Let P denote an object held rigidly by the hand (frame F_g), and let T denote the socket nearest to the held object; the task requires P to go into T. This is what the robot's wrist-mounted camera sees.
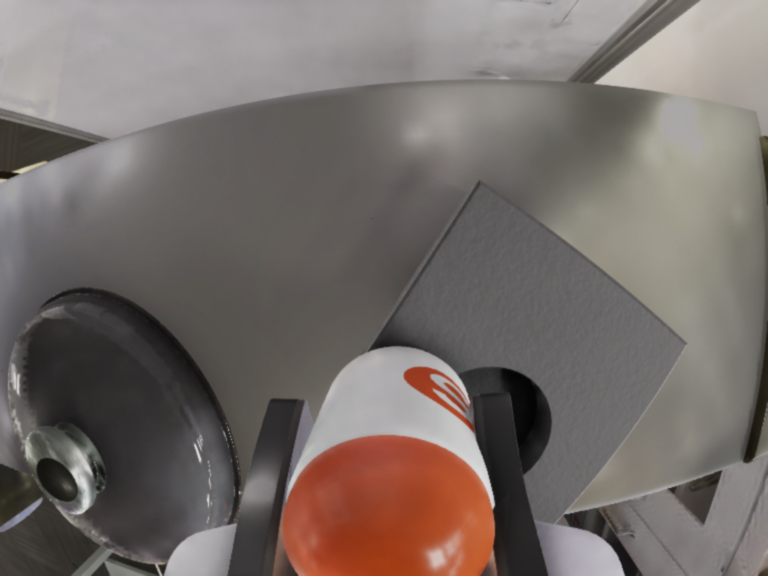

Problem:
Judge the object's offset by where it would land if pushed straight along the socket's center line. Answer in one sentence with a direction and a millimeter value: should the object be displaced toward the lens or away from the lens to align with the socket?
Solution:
It should be displaced 11 mm away from the lens.
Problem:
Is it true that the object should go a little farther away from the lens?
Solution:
Yes
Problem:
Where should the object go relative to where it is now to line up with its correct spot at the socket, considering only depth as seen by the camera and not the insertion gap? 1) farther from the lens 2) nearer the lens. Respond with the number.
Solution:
1
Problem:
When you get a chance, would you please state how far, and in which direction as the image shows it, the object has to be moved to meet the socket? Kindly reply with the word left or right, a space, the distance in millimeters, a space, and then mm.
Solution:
right 20 mm
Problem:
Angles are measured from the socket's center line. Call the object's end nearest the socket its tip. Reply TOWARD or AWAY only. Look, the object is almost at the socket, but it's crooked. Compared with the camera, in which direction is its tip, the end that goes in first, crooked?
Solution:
AWAY
